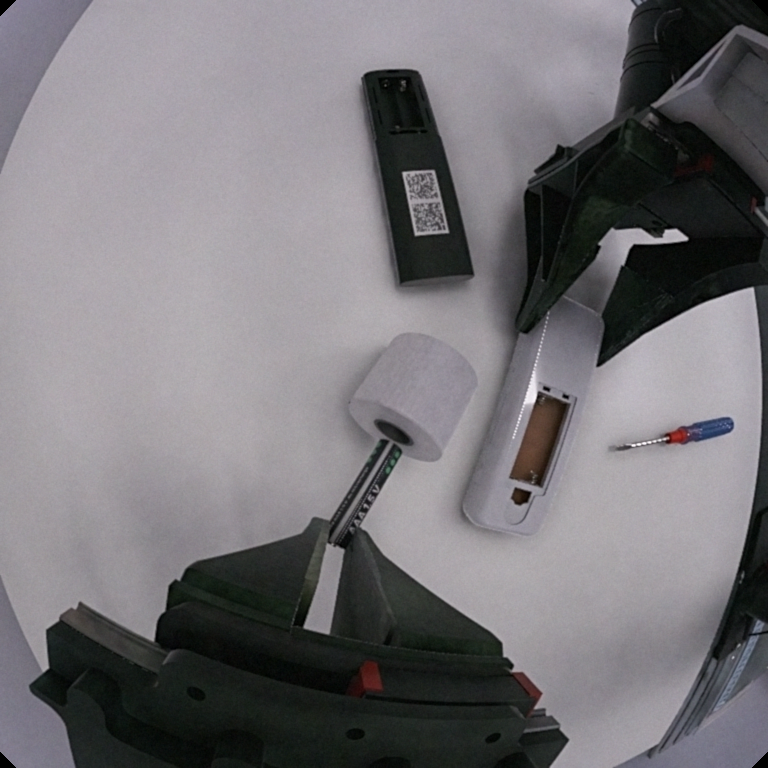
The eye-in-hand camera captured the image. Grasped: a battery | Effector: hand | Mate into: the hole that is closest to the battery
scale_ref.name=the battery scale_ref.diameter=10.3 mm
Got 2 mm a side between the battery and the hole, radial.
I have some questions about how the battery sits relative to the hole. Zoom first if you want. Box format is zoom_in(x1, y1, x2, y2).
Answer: zoom_in(280, 380, 440, 540)
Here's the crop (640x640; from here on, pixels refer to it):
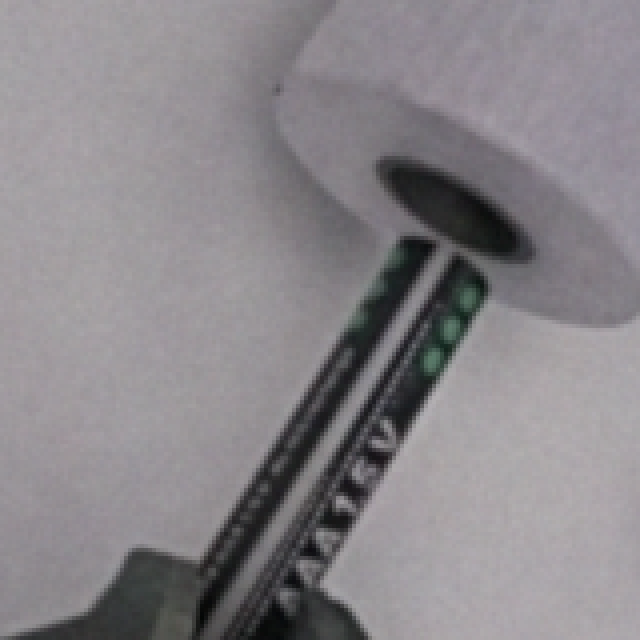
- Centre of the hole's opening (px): (453, 211)
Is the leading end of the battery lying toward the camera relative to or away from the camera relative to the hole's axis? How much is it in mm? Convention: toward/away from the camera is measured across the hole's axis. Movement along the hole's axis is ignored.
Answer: Away, 5.3 mm
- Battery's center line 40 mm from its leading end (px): (229, 621)
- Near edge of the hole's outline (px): (466, 189)
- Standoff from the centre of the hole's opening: 3.0 mm
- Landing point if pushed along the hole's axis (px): (461, 236)
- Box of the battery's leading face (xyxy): [399, 230, 493, 292]
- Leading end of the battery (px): (446, 262)
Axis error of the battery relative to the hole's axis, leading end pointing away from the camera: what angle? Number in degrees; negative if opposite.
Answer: 3
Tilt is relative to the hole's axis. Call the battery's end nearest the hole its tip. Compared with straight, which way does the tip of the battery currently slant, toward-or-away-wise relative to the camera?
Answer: Away from the camera
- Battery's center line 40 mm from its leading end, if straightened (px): (222, 618)
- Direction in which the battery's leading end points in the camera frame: [0.48, -0.74, 0.46]
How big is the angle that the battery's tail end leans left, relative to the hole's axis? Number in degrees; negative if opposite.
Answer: -1
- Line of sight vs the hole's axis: 71°
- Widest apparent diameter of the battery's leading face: 107 px
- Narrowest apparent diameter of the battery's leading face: 36 px
